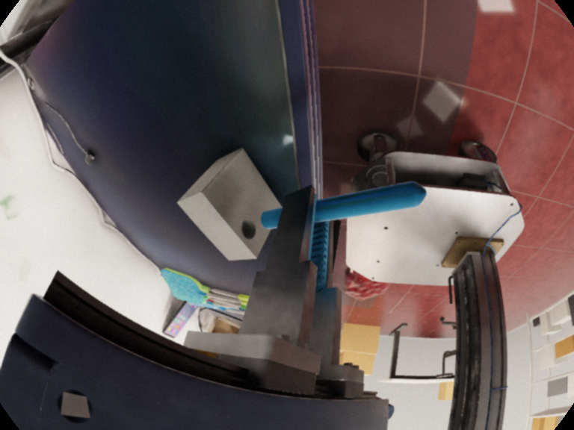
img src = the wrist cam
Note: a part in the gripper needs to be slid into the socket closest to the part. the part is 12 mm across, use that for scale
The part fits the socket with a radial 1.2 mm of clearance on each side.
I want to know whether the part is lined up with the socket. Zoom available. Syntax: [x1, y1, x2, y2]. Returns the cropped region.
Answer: [210, 170, 310, 270]
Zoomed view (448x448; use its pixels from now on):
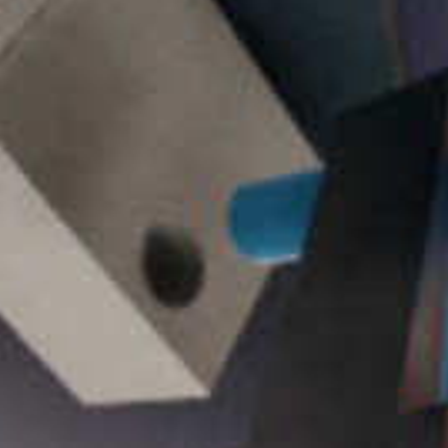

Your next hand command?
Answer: Tilt the part's tail end 4° further from the camera, pivoting on its leading end. Move the part 4 mm toward the bottom of the picture and 4 mm further from the camera. Then push it straight in.

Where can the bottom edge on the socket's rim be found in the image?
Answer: (182, 308)

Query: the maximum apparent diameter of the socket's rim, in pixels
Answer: 91 px

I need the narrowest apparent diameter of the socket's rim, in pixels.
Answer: 62 px

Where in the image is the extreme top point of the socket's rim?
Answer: (164, 219)

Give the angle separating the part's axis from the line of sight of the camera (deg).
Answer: 48°

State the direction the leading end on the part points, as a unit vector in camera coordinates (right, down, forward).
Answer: [-0.78, 0.14, 0.61]

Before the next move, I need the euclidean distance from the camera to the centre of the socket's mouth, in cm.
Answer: 16.8 cm

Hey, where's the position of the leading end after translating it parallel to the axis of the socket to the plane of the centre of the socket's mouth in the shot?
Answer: (149, 244)

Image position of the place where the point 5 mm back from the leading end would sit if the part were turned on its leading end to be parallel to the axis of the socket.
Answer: (282, 216)
